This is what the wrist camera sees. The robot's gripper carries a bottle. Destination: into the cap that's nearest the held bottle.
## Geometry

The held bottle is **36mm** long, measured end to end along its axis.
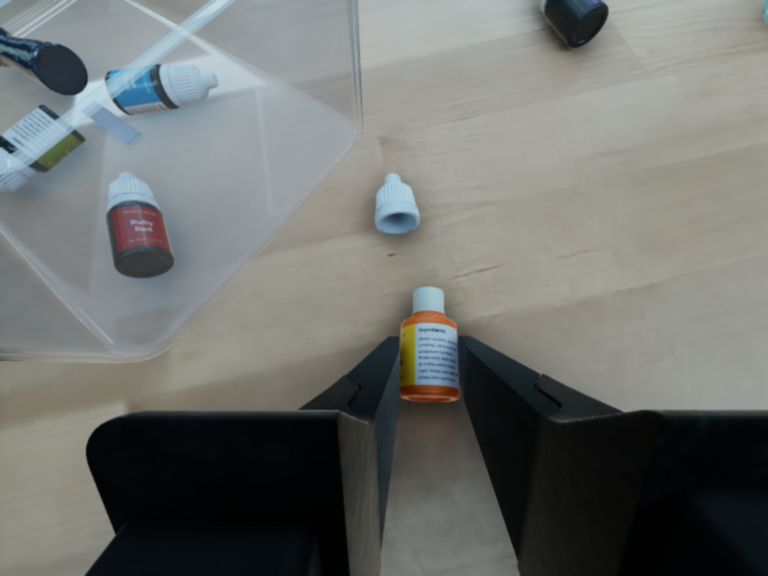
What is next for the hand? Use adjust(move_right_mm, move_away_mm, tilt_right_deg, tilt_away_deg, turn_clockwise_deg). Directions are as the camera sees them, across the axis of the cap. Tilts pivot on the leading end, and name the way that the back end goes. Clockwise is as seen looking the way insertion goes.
adjust(-7.7, -2.1, 7, 6, 0)
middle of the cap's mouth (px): (397, 223)
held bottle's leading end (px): (428, 293)
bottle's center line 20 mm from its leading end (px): (428, 348)
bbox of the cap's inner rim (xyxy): [379, 213, 416, 233]
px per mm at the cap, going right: 2.6
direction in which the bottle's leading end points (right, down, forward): [0.05, -0.90, 0.43]
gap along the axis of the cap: 29 mm
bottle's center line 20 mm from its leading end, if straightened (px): (436, 349)
